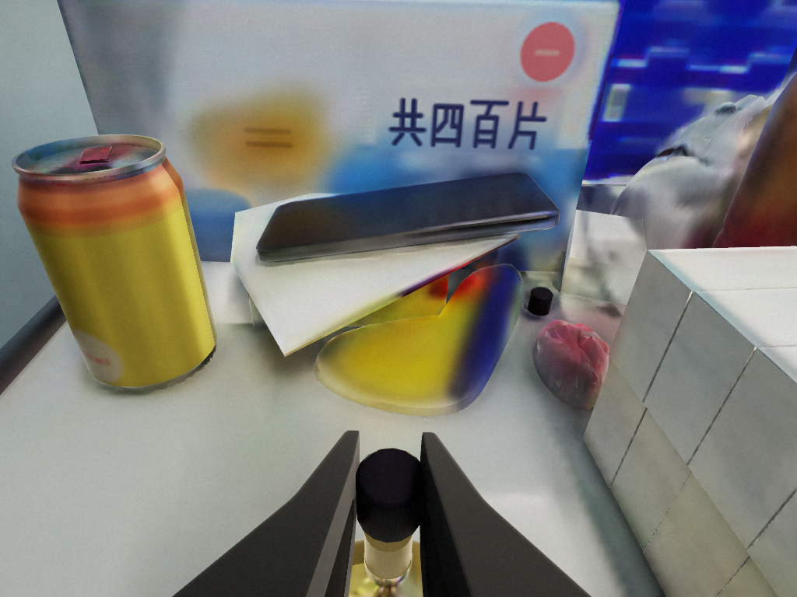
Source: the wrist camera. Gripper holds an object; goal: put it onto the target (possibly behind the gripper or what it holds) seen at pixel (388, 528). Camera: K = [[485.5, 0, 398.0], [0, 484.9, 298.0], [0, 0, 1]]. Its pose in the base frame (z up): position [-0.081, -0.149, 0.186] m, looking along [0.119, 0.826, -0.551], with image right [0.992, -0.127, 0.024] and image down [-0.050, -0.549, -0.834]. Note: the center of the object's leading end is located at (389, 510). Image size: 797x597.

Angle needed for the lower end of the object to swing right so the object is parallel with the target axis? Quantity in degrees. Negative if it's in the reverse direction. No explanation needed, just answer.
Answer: +1
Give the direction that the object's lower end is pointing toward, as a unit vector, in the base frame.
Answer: [0.00, 0.05, -1.00]
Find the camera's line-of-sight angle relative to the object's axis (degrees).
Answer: 30
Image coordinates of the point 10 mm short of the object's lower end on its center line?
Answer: (390, 485)
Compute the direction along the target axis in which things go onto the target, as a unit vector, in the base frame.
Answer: [0.00, 0.00, -1.00]
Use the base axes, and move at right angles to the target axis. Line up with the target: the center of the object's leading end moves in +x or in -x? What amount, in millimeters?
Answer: 0.1 mm -x
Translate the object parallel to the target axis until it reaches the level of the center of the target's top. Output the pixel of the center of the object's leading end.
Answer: (389, 528)
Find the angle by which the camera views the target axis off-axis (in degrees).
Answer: 31
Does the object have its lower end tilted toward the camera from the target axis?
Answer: No
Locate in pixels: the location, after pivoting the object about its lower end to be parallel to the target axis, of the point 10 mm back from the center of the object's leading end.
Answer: (390, 483)
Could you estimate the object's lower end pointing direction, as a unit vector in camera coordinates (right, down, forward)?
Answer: [-0.03, 0.81, 0.59]
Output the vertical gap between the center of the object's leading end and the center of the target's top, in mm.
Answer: 6.9
